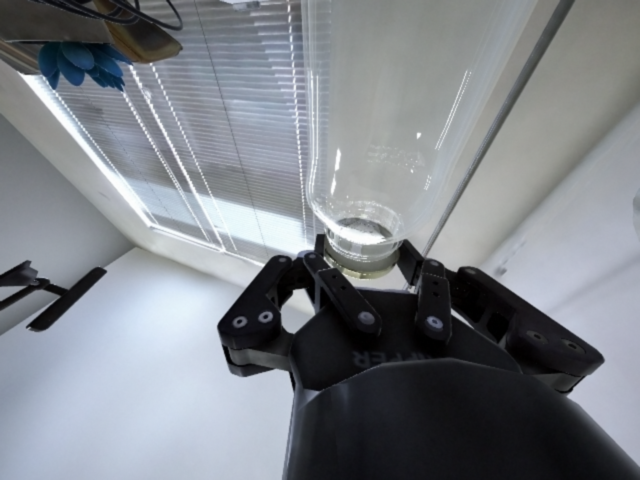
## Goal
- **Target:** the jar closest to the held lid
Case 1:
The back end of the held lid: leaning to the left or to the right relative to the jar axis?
Left
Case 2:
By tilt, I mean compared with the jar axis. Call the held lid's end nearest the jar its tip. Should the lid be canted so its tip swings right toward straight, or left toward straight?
Left
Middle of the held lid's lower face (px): [361, 241]
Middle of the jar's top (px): [361, 235]
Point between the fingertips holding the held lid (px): [359, 243]
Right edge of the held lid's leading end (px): [400, 251]
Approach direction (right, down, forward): [-0.01, -0.72, -0.70]
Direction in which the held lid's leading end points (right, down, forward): [0.07, -0.70, -0.71]
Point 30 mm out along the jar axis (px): [356, 258]
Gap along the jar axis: 0.61 cm
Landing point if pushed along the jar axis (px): [362, 235]
